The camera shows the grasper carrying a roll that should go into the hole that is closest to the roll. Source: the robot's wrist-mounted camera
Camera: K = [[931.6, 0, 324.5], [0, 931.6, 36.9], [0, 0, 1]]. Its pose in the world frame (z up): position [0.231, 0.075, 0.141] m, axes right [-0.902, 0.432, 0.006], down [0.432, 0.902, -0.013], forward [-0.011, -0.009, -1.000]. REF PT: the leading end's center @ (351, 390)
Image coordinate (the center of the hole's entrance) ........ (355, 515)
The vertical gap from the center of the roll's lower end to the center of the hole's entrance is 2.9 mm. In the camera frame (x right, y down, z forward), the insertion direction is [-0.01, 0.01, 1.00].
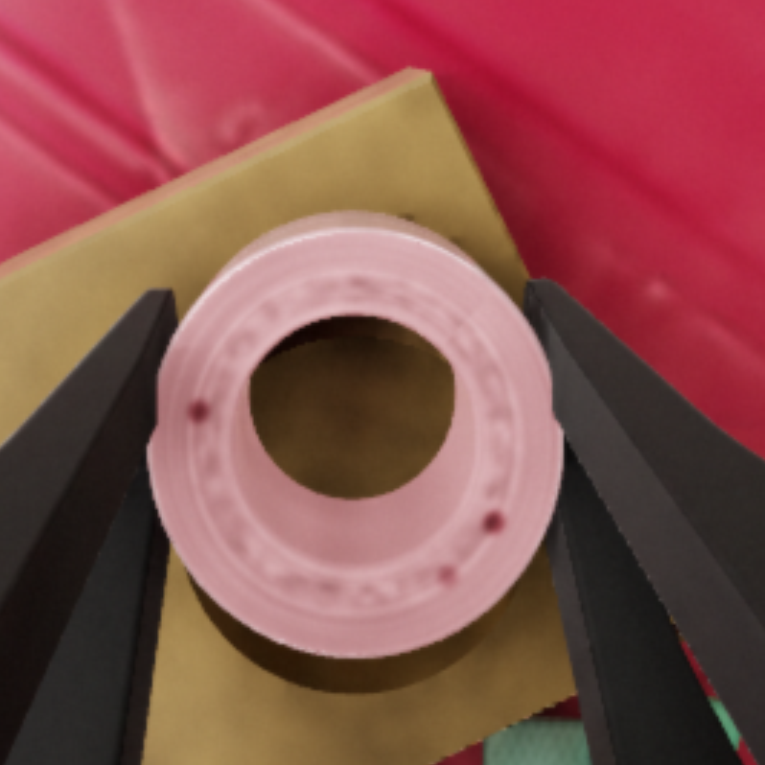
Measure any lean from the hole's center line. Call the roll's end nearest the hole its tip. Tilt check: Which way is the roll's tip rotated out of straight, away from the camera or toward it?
The tip is rotated 4° away from the camera.
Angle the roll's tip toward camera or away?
toward
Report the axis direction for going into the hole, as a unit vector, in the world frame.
[0.00, 0.00, -1.00]
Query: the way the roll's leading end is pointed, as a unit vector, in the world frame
[0.02, 0.07, -1.00]
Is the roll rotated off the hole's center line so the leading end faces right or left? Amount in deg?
1° right
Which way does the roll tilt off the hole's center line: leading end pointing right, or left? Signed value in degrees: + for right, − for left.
1
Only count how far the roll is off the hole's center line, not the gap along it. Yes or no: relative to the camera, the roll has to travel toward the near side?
No
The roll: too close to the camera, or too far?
Too close
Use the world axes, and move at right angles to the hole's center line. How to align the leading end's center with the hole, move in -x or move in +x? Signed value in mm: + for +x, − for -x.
6.4
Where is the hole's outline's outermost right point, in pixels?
(532, 499)
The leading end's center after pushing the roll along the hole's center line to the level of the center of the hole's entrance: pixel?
(351, 381)
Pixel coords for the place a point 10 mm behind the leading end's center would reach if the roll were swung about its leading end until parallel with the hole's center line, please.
(355, 425)
